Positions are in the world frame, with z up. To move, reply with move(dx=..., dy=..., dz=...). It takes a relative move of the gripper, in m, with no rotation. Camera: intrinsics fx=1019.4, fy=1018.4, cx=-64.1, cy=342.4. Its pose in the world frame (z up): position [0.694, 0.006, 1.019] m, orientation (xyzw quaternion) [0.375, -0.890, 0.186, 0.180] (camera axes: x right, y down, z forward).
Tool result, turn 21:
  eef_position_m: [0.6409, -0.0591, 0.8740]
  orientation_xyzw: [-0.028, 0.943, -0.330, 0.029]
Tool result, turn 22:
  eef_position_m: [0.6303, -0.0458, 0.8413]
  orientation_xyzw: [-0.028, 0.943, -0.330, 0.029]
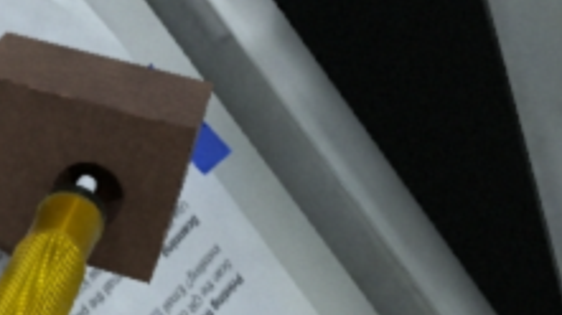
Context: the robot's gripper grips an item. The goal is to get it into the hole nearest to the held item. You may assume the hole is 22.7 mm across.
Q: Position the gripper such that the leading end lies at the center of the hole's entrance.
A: move(dx=-0.0052, dy=-0.0056, dz=-0.0106)
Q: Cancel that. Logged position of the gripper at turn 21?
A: [0.6409, -0.0591, 0.8740]
